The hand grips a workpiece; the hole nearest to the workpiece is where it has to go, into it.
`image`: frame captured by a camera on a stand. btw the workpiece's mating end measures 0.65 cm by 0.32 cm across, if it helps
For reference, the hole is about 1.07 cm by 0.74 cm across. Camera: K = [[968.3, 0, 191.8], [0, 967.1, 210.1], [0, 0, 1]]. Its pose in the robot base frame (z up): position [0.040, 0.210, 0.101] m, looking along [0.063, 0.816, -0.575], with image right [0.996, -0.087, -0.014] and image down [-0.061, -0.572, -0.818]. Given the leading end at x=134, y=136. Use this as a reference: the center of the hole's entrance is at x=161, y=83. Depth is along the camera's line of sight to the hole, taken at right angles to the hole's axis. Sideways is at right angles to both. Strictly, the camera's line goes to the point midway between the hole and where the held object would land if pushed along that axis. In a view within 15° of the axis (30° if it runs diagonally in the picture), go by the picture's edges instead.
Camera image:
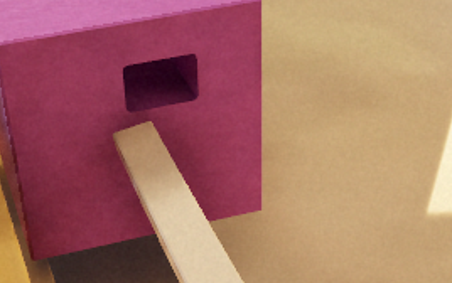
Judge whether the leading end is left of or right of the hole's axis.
Left
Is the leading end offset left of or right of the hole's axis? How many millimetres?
Left, 7.0 mm
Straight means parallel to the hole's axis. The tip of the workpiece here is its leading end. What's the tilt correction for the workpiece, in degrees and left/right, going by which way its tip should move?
2° right
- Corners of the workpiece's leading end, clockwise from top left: x=111, y=133, x=151, y=119, x=156, y=138, x=117, y=152
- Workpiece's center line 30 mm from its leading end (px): x=203, y=249
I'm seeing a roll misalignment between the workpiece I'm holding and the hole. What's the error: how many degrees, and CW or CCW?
9° CCW
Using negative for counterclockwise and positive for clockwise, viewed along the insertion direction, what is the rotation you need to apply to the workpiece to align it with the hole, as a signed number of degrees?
+9°
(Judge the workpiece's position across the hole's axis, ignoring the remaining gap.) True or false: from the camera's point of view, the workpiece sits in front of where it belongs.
False
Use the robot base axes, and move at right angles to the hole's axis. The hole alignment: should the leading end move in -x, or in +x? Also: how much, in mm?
+x, 4.7 mm
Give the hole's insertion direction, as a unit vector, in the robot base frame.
[-0.22, 0.98, 0.00]
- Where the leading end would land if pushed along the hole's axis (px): x=130, y=129
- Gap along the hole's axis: 1.9 mm
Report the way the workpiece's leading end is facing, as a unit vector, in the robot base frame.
[-0.23, 0.97, -0.05]
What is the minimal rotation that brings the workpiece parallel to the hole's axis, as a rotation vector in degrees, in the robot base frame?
[3, 1, -1]
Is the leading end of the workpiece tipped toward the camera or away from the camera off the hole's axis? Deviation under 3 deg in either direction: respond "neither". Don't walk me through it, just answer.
neither
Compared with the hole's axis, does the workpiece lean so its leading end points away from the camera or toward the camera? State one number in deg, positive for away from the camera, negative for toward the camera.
+2
